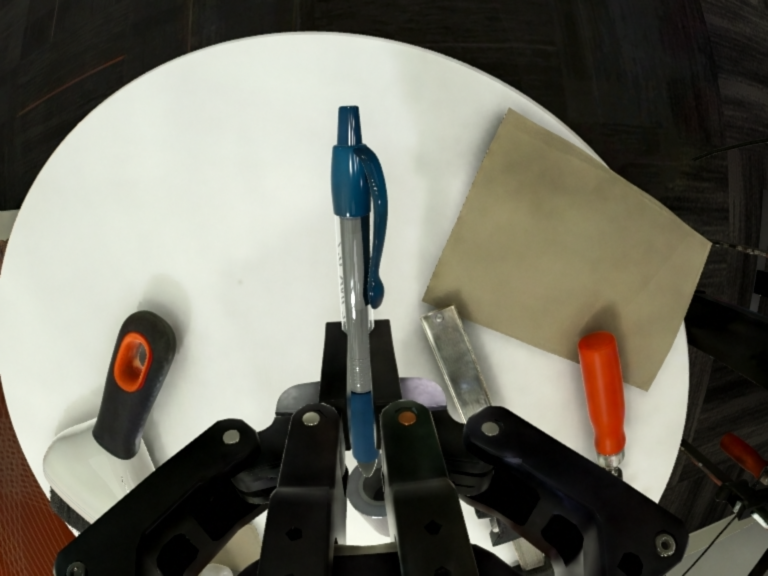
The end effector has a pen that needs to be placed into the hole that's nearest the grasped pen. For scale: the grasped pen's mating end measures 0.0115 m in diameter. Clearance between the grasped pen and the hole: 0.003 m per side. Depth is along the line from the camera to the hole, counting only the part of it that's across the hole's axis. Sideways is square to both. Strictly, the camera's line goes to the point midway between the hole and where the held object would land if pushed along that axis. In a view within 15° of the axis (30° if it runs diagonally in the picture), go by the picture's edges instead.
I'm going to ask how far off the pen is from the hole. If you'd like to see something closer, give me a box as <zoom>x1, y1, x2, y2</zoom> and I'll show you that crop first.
<zoom>300, 410, 430, 540</zoom>
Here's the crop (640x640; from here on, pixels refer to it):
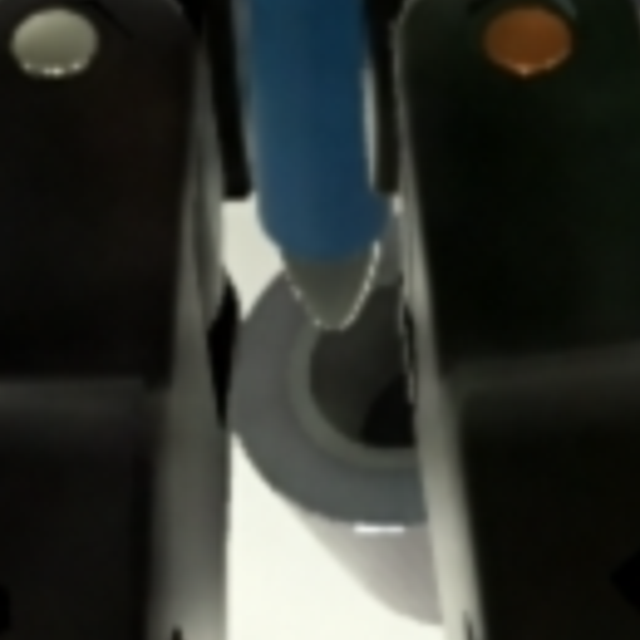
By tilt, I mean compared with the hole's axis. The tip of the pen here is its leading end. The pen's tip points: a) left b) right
a
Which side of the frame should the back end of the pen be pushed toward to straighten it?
Left
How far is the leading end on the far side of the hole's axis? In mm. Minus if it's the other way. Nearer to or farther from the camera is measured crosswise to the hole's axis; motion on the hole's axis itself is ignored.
+3.9
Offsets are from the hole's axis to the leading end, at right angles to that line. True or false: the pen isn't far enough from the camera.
False
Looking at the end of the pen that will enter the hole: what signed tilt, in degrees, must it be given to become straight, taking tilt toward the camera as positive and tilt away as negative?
-2°
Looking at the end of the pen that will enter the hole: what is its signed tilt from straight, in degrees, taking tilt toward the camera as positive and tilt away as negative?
2°
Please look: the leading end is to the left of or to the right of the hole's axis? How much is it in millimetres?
2.7 mm left
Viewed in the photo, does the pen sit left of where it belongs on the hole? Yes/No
Yes
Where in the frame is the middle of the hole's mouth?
x=400, y=364
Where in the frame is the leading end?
x=332, y=312
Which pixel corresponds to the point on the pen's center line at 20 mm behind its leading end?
x=323, y=176
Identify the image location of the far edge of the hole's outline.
x=356, y=296
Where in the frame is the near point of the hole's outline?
x=446, y=434
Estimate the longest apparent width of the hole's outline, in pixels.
190
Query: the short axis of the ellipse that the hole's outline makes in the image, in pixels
163
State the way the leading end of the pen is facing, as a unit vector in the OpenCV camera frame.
[0.01, 0.89, 0.46]
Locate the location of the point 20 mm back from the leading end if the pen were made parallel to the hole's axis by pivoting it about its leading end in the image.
x=267, y=210
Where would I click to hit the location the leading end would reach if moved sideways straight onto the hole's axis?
x=378, y=328
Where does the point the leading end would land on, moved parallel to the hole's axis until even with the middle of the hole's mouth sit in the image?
x=355, y=348
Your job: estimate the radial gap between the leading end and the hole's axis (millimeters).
4.7
